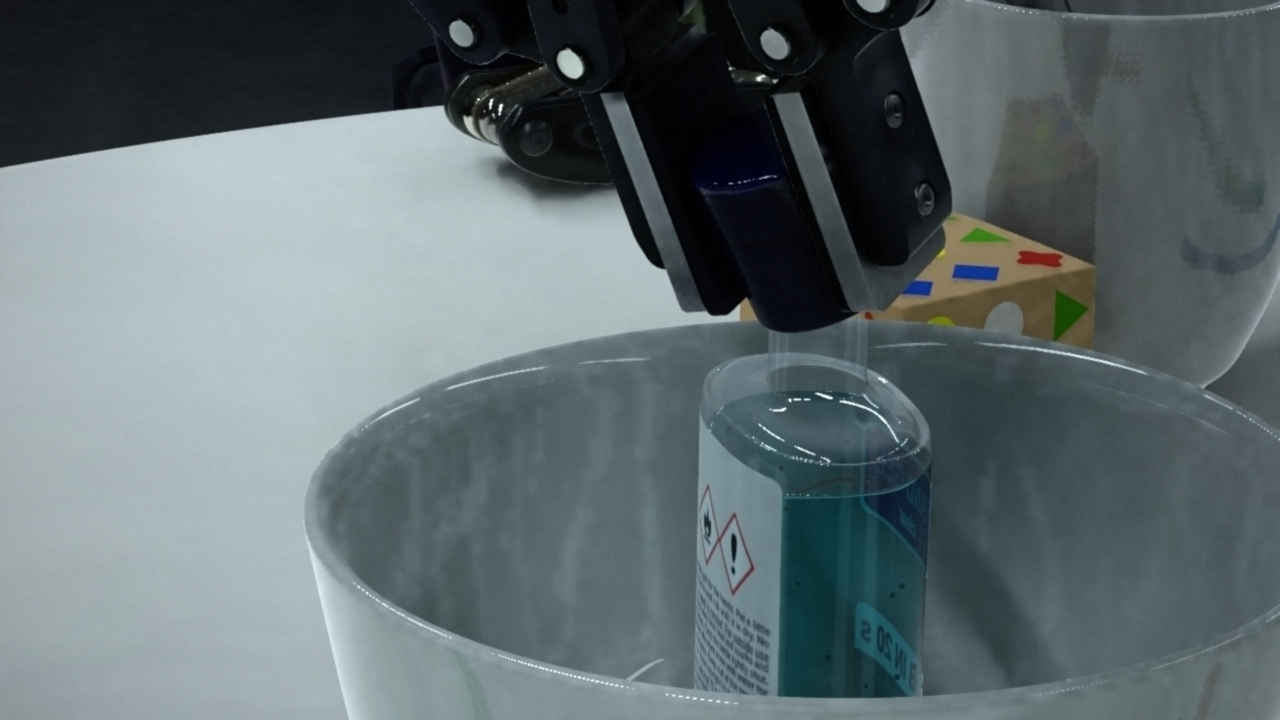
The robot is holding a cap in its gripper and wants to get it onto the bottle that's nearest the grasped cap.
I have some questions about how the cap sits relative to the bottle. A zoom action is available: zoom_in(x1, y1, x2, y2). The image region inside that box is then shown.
zoom_in(600, 120, 1000, 520)
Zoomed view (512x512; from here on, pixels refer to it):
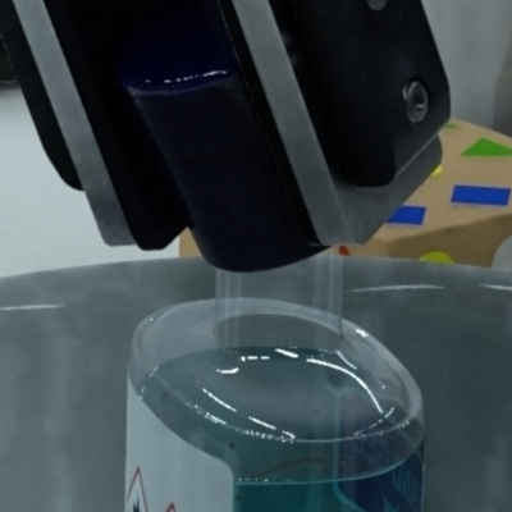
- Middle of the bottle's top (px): [276, 333]
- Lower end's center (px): [294, 213]
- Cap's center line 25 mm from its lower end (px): [214, 37]
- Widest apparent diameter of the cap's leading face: 204 px
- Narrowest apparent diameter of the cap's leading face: 94 px
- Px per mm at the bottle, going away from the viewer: 2.9
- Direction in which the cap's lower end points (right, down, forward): [0.39, 0.80, 0.46]
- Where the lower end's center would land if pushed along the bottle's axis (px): [290, 329]
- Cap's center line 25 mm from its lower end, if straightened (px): [300, 8]
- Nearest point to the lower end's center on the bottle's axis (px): [279, 217]
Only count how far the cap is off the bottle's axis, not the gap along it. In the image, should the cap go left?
Yes
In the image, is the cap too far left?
No
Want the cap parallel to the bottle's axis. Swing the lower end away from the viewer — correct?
No
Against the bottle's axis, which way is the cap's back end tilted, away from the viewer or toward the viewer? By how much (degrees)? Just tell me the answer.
Toward, 12°
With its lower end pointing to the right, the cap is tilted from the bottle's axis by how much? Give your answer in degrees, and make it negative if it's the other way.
23
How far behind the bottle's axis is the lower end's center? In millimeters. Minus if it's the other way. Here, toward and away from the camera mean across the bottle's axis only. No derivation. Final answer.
1.7
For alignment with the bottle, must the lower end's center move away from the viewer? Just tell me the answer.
No
